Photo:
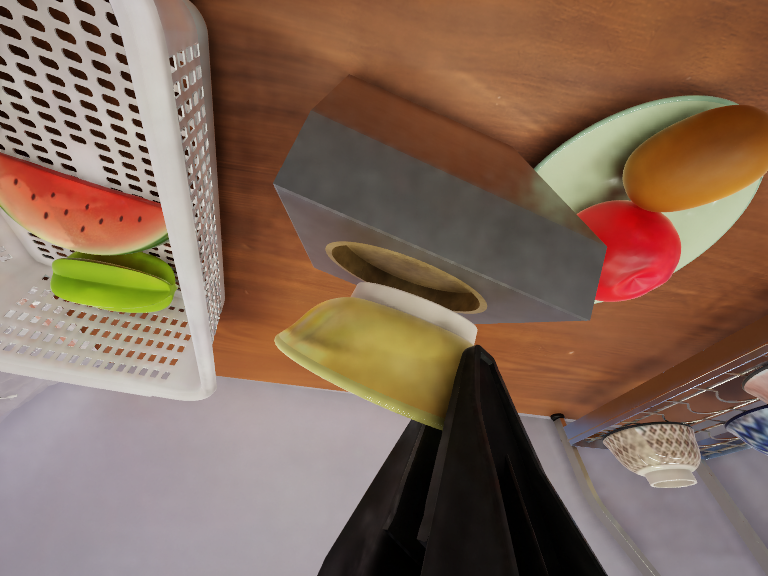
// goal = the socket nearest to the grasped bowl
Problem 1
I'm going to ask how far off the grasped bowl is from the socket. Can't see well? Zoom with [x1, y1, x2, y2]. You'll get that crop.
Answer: [220, 130, 570, 480]
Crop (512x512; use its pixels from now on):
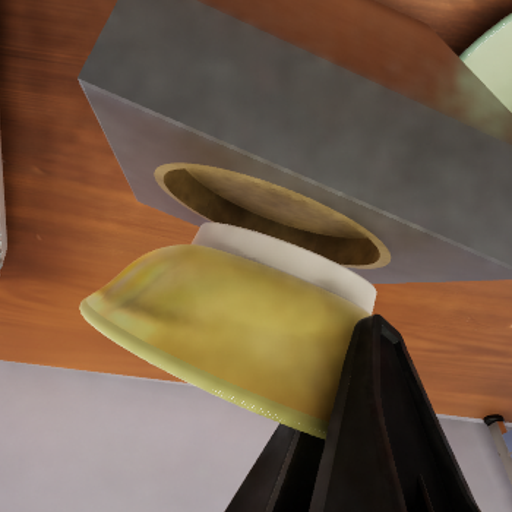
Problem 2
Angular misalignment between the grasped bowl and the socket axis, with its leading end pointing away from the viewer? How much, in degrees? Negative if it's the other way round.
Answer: -1
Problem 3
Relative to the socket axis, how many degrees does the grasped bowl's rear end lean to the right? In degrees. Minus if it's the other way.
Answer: -1
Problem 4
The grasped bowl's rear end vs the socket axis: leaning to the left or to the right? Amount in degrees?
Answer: Left, 1°
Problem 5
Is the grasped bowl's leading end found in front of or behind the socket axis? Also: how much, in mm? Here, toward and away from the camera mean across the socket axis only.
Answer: Unclear from this view: somewhere between 15.0 mm in front and 4.0 mm in front. A closer look or another angle would help.
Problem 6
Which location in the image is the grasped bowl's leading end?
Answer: (285, 259)
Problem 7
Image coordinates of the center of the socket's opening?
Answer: (267, 223)
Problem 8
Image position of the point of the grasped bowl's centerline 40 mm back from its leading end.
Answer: (246, 363)
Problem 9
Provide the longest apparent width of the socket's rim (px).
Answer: 230 px
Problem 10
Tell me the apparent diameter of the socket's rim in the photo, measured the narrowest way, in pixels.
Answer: 55 px
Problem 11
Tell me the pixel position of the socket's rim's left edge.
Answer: (165, 185)
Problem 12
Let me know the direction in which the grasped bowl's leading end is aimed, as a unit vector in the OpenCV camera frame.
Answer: [0.37, -0.91, 0.18]
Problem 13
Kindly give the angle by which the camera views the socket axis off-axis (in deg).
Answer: 77°
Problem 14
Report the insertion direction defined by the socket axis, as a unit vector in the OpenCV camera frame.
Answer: [0.36, -0.91, 0.19]
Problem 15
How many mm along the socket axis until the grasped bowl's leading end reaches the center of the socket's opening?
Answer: 12.2 mm
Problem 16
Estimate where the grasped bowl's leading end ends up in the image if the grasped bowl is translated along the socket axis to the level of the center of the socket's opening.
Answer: (296, 230)
